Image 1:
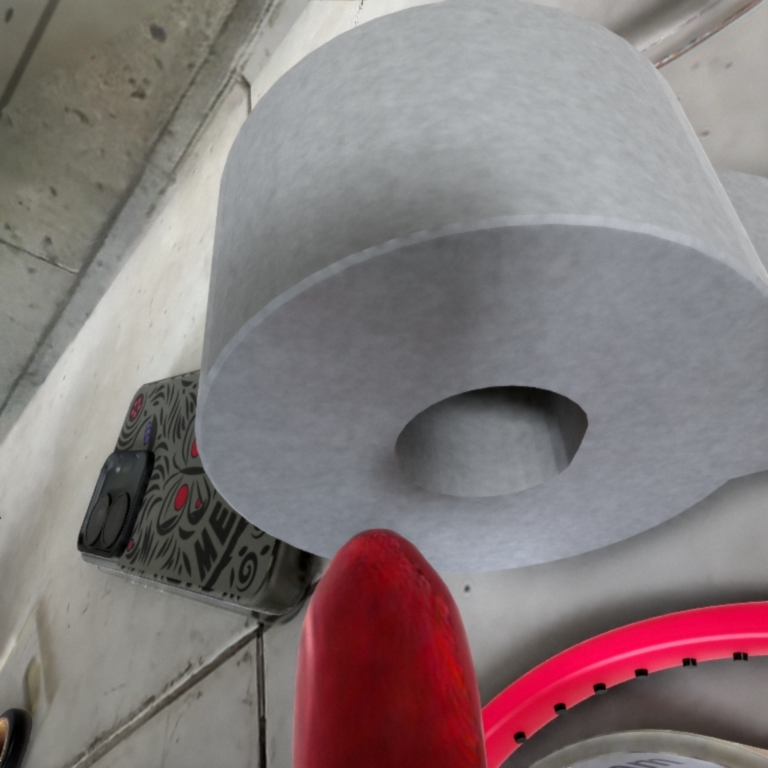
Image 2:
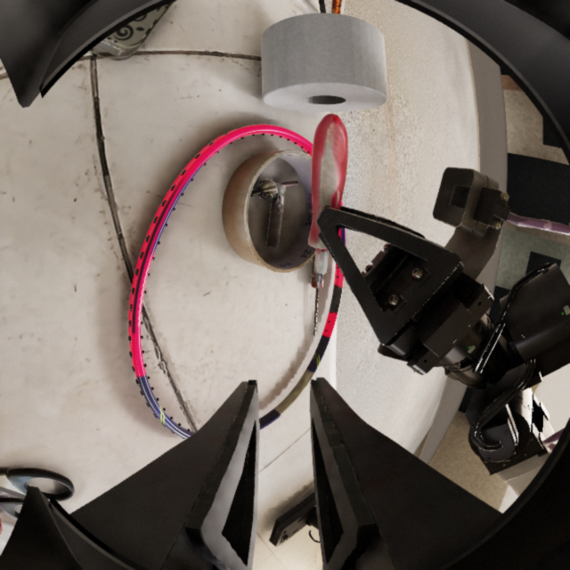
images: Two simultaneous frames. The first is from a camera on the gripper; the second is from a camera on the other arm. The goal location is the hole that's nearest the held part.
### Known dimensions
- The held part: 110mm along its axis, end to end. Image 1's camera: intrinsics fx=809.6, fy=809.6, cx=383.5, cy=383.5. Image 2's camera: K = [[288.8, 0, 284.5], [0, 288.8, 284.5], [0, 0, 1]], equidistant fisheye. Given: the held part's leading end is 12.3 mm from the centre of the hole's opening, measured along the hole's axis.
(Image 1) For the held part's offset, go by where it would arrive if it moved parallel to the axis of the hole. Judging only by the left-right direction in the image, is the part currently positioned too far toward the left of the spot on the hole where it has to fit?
Yes
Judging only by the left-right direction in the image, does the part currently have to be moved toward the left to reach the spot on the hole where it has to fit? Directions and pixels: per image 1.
No
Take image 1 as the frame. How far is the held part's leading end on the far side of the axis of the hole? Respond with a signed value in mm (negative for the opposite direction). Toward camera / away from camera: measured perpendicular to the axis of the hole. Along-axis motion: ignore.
-2
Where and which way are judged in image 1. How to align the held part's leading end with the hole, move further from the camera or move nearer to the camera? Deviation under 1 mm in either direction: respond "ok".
Further
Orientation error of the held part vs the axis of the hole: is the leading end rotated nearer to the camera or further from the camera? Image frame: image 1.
Nearer
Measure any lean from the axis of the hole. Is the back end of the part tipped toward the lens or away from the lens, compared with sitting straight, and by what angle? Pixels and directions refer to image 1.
Away from the lens, 4°
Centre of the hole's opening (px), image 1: (492, 446)
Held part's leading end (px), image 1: (375, 536)
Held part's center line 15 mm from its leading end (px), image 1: (384, 661)
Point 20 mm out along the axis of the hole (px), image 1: (517, 588)
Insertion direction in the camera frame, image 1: [-0.06, -0.78, 0.62]
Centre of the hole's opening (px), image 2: (325, 100)
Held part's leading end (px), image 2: (332, 114)
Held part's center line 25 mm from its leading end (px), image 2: (329, 156)
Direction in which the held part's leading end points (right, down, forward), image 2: [0.05, -0.92, -0.39]
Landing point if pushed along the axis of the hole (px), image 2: (331, 94)
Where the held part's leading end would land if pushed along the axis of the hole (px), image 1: (370, 452)
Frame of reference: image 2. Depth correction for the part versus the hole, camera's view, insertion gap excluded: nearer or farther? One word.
farther
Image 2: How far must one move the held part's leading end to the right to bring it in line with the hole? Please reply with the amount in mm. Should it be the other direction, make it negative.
-4
